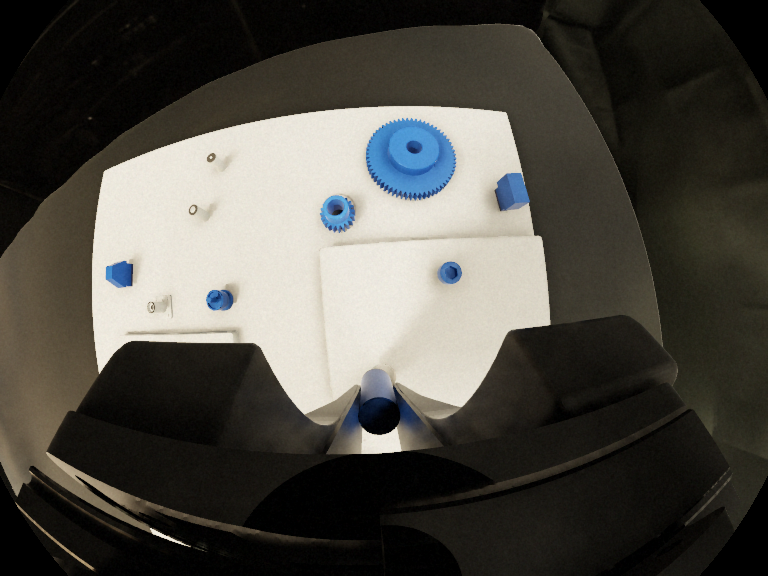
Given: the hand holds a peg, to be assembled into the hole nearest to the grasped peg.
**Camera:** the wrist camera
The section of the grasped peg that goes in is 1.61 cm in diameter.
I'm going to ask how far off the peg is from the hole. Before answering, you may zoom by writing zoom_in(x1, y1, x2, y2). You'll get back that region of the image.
zoom_in(320, 320, 420, 420)
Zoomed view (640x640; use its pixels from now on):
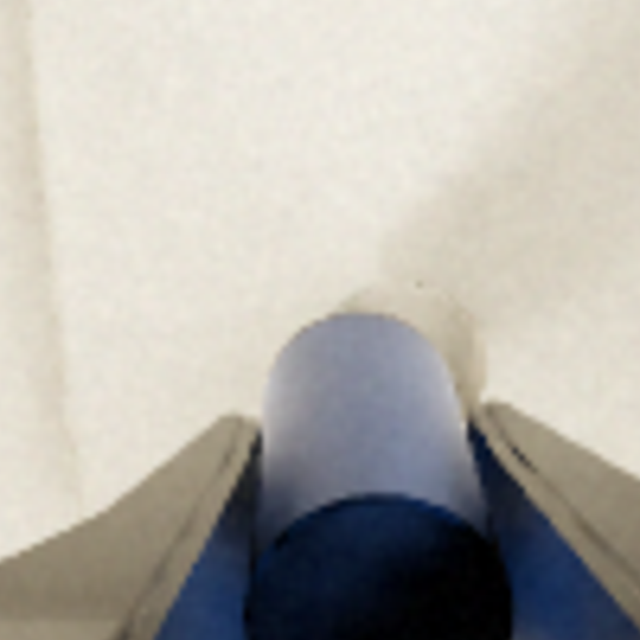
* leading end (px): (359, 399)
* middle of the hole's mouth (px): (398, 369)
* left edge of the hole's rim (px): (308, 369)
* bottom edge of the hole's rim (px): (398, 453)
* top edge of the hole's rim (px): (398, 282)
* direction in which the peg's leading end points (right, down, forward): [-0.05, 0.05, 1.00]
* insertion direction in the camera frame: [-0.05, 0.05, 1.00]
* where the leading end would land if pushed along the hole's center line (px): (354, 347)

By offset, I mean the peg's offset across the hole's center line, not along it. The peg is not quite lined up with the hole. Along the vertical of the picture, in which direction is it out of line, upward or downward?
Upward
